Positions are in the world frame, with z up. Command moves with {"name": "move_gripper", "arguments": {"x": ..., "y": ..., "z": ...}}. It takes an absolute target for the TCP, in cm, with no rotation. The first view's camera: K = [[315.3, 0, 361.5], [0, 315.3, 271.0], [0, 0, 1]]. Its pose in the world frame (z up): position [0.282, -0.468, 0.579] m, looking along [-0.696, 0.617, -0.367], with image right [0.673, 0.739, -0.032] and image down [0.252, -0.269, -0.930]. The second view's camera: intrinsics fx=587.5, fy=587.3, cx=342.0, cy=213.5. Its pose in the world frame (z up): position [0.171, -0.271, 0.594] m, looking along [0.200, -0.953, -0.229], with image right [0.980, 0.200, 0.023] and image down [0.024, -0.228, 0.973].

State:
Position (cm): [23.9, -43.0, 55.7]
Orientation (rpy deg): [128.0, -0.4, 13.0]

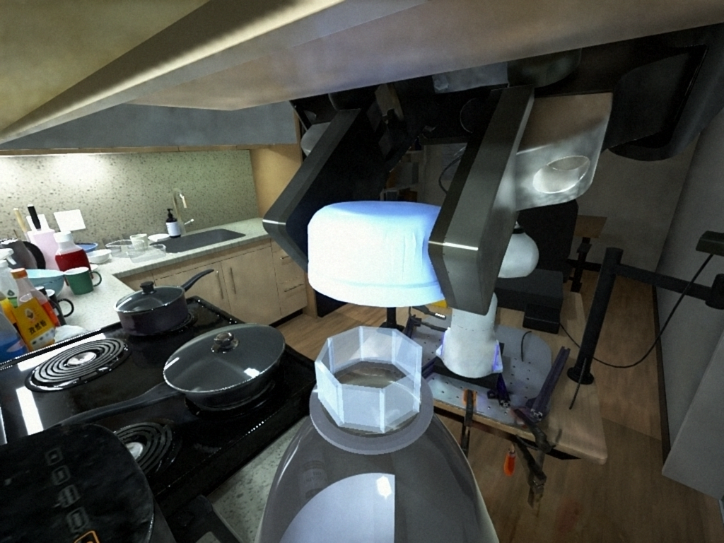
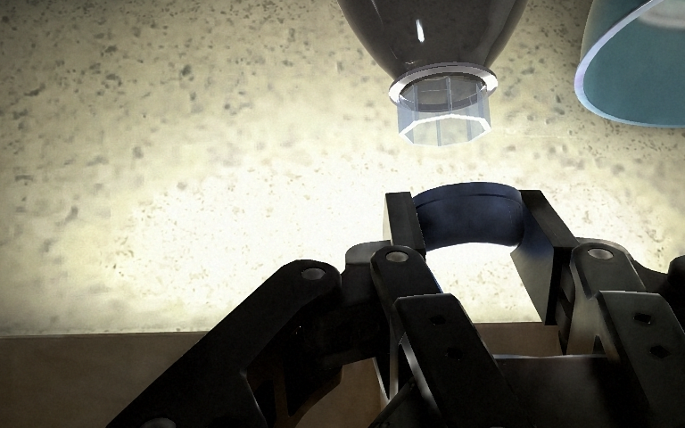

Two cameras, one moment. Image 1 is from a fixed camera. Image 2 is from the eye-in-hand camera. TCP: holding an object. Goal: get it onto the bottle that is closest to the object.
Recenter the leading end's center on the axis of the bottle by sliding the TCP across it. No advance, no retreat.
{"name": "move_gripper", "arguments": {"x": 23.6, "y": -43.2, "z": 55.7}}
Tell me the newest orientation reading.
[128.0, -0.4, 13.0]
